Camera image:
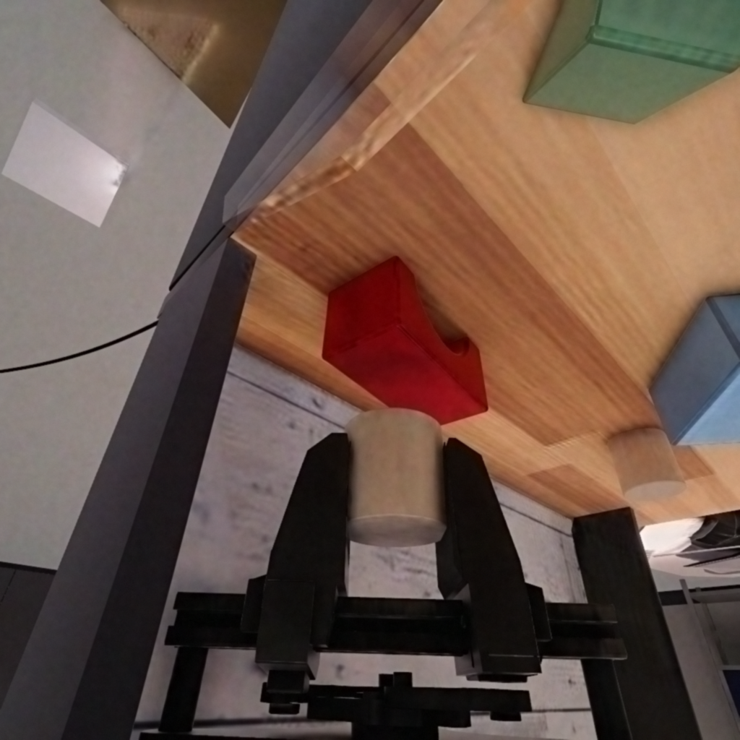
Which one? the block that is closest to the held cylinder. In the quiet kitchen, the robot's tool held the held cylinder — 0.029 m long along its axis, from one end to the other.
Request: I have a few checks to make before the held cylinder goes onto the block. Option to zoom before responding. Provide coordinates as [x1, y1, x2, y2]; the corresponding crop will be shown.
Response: [190, 200, 570, 580]
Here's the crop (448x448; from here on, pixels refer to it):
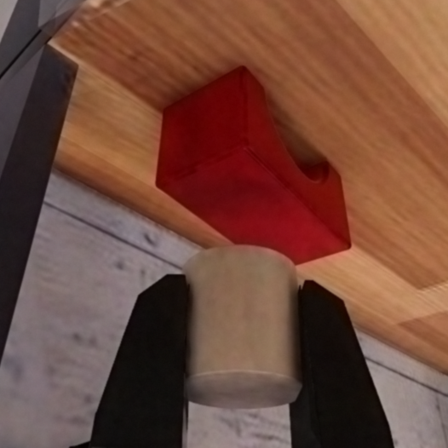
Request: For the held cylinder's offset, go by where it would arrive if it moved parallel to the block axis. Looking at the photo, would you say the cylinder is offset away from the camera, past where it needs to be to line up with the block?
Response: No
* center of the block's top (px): [261, 221]
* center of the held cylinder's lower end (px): [239, 272]
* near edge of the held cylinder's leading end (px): [237, 243]
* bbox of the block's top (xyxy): [151, 143, 354, 275]
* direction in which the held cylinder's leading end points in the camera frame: [0.02, -0.81, 0.58]
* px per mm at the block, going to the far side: 1.9
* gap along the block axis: 21.2 mm
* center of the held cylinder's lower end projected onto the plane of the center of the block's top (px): [238, 203]
